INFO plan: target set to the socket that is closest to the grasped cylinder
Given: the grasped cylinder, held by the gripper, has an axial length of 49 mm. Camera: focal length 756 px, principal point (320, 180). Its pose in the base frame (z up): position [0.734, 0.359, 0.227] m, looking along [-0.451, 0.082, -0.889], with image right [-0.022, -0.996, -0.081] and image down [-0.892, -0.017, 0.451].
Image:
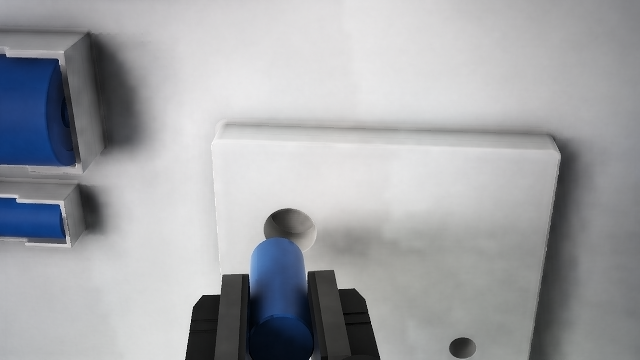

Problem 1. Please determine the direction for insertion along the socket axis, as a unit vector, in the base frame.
[0.00, 0.00, -1.00]

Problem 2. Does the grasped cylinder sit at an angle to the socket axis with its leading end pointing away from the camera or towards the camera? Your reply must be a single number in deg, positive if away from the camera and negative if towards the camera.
11.2

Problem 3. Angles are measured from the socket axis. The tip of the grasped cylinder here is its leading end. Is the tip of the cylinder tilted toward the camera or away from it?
away

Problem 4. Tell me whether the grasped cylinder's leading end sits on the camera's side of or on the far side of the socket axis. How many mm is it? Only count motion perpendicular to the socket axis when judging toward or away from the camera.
far side, 0.4 mm

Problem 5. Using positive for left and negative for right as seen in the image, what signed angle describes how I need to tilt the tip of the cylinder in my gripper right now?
-6.6°

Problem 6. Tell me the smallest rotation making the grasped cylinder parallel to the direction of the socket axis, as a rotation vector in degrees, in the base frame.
[-9, -9, 0]

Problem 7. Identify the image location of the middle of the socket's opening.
(289, 231)

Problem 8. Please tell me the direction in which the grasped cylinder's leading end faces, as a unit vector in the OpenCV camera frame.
[-0.07, -0.30, 0.95]

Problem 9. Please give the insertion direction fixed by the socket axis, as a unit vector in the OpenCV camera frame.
[0.08, -0.45, 0.89]

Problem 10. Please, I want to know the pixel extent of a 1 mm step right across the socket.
3.1

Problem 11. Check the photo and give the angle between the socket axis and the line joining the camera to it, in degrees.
31.6°

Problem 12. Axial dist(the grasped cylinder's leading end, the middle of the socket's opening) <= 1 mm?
no

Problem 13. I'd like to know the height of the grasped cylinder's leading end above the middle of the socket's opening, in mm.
17.7 mm

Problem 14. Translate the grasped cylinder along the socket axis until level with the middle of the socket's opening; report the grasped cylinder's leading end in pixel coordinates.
(284, 231)

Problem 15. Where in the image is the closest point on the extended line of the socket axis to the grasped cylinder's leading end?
(283, 261)
